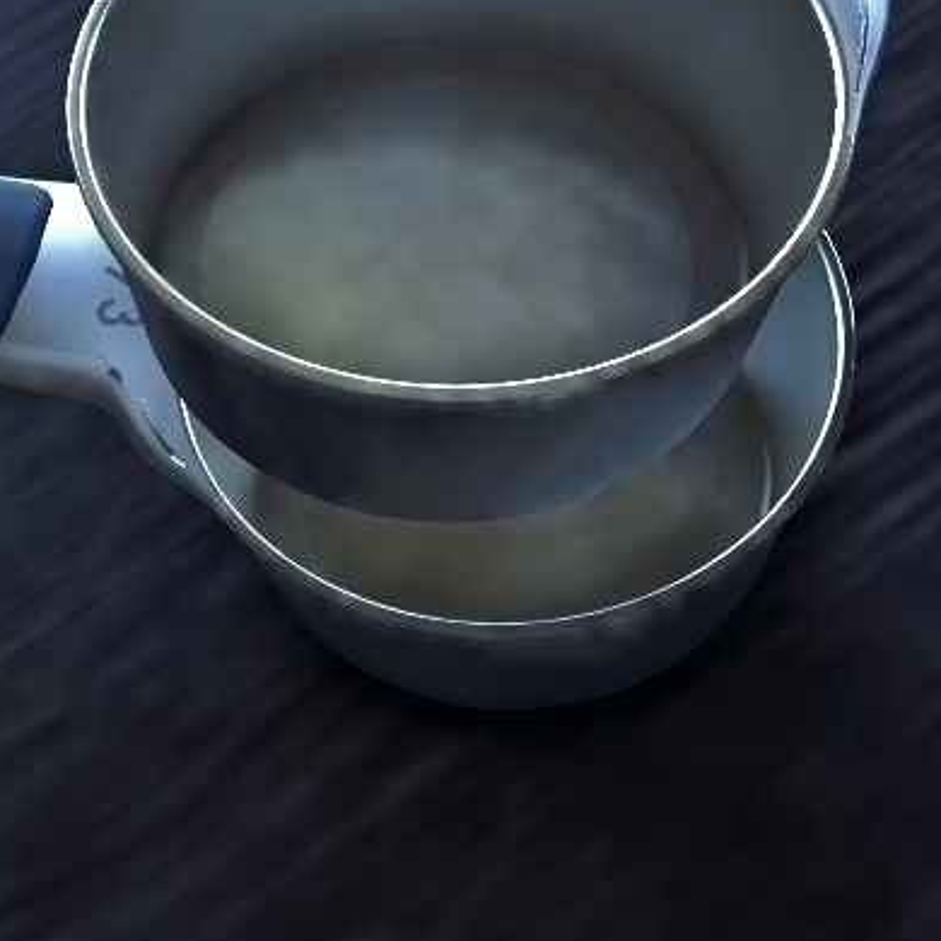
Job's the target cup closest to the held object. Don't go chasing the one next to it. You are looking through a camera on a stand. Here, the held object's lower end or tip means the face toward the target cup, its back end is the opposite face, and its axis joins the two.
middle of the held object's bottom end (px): [441, 261]
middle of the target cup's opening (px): [496, 324]
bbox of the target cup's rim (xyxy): [181, 81, 839, 617]
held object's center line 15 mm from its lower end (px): [446, 153]
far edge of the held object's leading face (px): [423, 39]
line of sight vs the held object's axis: 37°
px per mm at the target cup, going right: 10.4
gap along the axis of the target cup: 1.45 cm
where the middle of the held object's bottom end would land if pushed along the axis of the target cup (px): [451, 349]
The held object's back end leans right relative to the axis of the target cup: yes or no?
yes
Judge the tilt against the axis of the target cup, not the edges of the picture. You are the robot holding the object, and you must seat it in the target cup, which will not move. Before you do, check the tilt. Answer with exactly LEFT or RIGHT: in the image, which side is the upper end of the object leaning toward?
RIGHT
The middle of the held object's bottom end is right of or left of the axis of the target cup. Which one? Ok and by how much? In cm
0.45 cm left
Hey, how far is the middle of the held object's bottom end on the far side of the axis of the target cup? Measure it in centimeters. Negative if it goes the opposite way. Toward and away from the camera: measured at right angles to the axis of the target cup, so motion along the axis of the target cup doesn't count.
-0.25
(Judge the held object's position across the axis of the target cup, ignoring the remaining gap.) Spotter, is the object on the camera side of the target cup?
Yes
